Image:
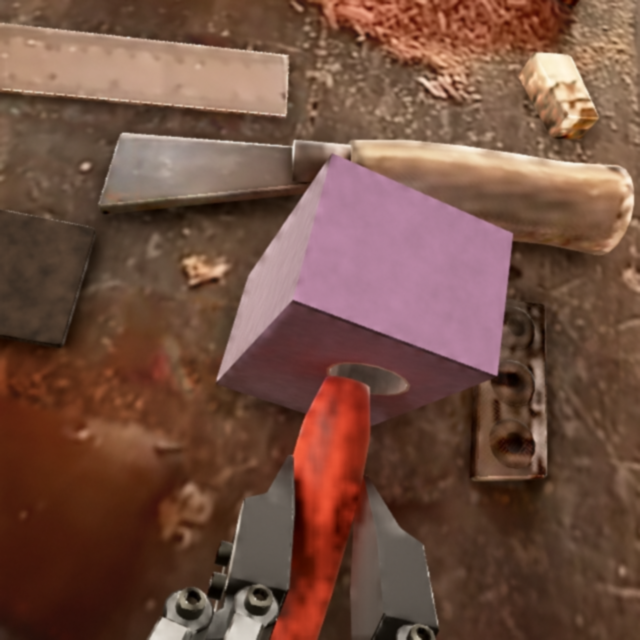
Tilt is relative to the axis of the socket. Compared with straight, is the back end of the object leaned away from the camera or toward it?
Away from the camera

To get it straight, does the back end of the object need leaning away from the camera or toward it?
Toward the camera

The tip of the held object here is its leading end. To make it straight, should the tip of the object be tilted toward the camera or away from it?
The tip should be tilted 6° away from the camera.

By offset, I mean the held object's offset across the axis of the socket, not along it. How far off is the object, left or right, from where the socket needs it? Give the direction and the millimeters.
6 mm left
